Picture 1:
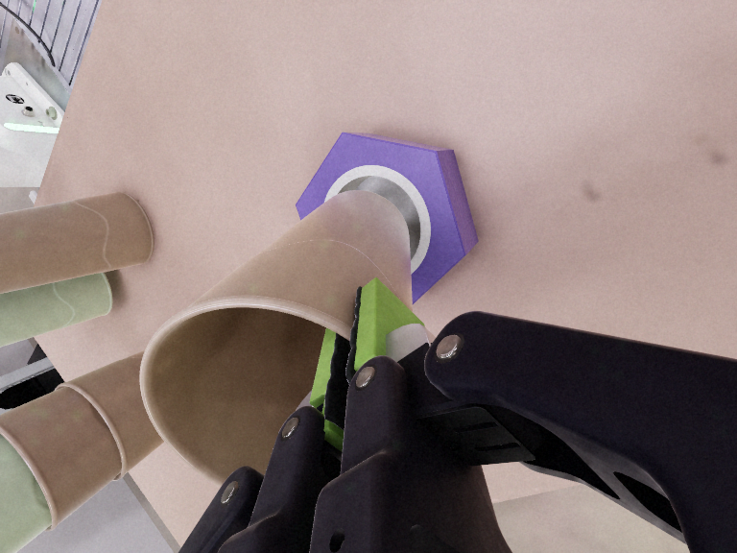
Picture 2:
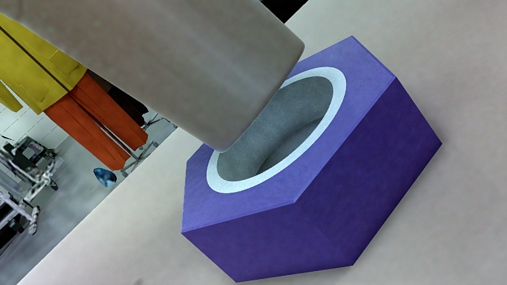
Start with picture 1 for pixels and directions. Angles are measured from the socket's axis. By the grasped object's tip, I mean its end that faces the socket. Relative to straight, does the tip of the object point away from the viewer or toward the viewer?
away
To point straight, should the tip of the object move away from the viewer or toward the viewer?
toward
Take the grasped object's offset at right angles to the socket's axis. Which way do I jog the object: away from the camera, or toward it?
toward
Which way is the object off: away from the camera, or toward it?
away
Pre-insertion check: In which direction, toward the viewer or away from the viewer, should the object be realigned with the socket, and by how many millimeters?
Toward the viewer, 5 mm
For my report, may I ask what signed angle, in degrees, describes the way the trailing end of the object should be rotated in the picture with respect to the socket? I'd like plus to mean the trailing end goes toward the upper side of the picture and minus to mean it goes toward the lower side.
+15°
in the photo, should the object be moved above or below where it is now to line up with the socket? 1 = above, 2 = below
1
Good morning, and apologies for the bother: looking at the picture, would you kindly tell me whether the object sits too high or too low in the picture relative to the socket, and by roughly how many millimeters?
Too low, by 3 mm
